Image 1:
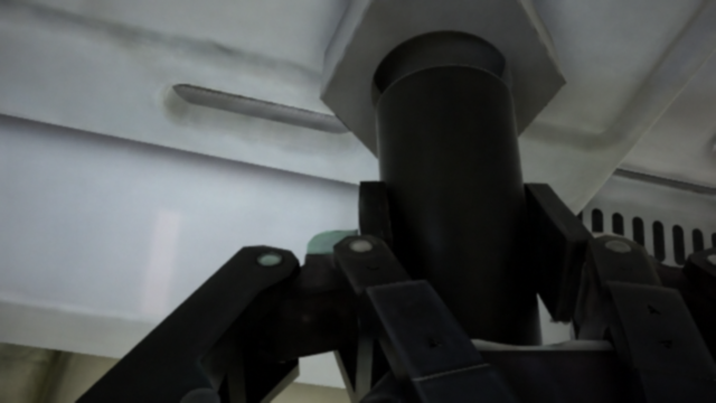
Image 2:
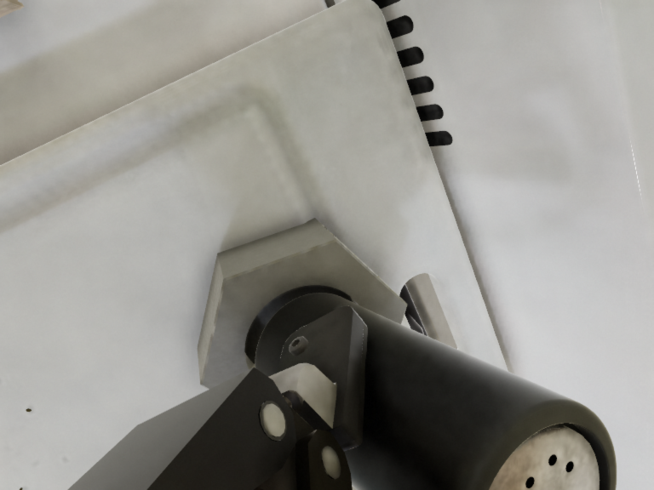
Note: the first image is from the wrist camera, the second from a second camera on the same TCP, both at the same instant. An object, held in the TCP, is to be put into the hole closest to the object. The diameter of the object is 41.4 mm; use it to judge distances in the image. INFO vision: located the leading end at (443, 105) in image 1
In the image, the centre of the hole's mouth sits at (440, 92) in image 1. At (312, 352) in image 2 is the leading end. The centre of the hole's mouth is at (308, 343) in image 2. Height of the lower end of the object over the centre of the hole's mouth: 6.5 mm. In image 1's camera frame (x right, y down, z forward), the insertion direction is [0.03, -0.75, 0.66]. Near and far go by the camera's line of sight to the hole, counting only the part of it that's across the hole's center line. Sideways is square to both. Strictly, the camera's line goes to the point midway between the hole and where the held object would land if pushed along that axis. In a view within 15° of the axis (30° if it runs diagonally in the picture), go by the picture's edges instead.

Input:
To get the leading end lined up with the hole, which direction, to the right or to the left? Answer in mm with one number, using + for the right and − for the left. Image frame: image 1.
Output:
-0.3

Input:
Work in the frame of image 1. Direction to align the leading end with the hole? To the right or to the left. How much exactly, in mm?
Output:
Left, 0.3 mm

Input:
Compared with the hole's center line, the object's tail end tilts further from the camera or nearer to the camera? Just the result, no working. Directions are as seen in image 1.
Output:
Further

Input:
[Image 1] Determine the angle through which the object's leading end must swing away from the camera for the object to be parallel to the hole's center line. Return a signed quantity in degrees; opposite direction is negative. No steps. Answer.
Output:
14
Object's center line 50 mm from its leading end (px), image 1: (456, 259)
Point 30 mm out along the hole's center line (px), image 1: (447, 159)
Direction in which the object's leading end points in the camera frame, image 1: [-0.01, -0.89, 0.46]
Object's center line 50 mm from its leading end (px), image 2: (396, 414)
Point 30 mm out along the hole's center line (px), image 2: (333, 394)
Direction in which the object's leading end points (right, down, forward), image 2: [-0.43, -0.11, 0.89]
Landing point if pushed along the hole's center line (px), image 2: (308, 342)
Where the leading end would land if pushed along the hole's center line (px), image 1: (441, 92)
